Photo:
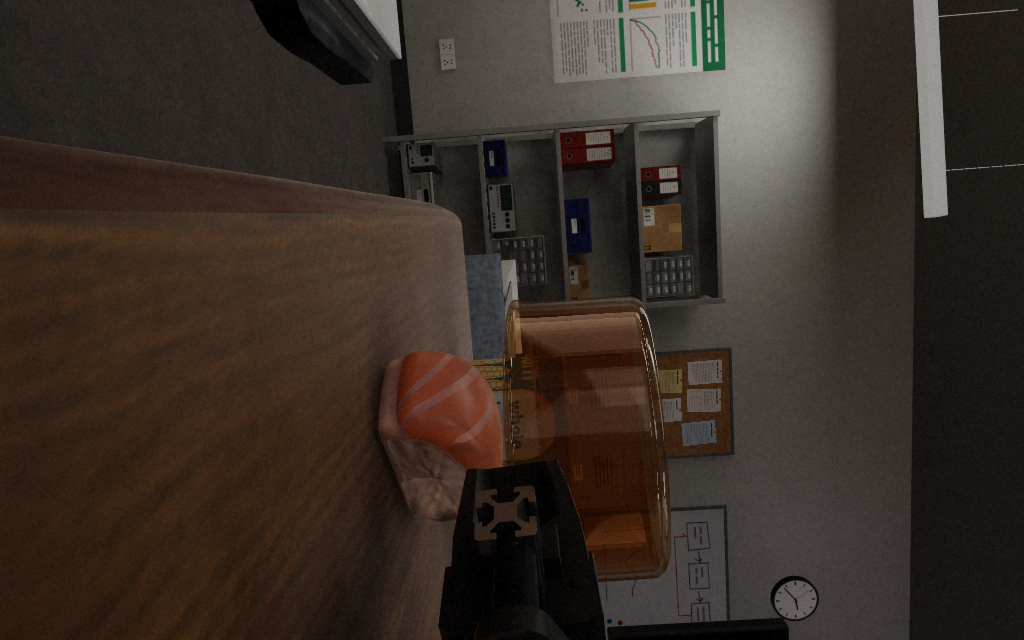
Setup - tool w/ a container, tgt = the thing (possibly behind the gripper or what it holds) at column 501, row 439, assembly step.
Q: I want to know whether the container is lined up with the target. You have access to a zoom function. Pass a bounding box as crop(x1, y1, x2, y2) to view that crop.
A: crop(400, 190, 850, 640)
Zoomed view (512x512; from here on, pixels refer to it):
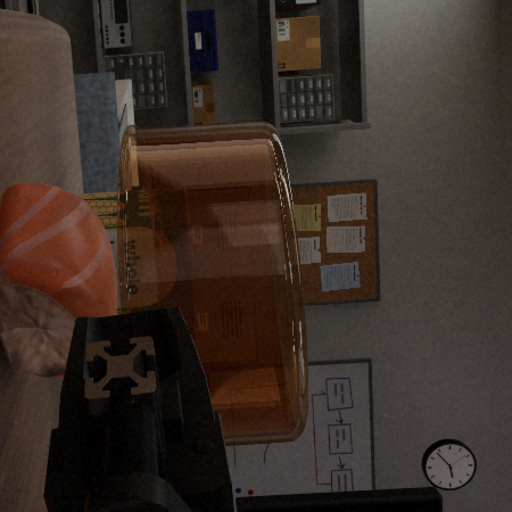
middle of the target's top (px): [115, 283]
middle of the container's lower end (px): [141, 283]
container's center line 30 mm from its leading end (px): [255, 276]
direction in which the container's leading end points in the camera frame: [-0.99, 0.08, 0.12]
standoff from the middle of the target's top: 7 mm
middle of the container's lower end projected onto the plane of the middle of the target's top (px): [116, 285]
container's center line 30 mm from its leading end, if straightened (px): [254, 276]
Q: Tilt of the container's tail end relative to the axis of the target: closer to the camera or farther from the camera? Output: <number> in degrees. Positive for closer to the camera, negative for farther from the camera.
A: 5
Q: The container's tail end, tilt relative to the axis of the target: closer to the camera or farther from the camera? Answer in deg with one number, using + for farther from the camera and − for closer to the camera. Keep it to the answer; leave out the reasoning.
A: -5
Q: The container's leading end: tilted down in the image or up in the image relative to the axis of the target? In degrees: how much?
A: 0°
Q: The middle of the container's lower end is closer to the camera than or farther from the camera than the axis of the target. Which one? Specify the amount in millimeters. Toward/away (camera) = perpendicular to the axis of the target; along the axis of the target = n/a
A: Unclear from this view: somewhere between 9 mm closer and 11 mm farther. A closer look or another angle would help.
